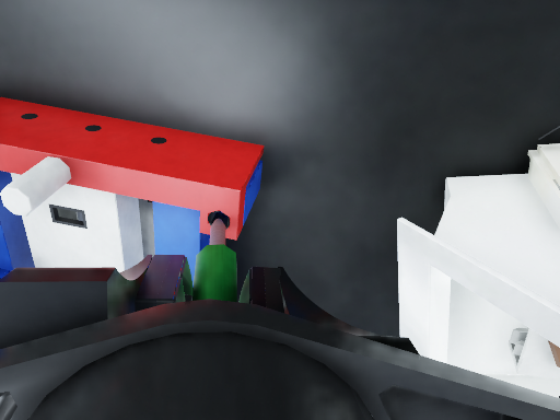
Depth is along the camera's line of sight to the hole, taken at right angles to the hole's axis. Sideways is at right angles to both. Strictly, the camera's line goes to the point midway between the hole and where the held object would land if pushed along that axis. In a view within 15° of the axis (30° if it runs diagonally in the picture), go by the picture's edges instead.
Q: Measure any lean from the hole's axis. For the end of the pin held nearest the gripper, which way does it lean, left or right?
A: right

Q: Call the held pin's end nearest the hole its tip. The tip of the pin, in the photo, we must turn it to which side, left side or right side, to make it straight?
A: right

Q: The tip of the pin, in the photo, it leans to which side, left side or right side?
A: left
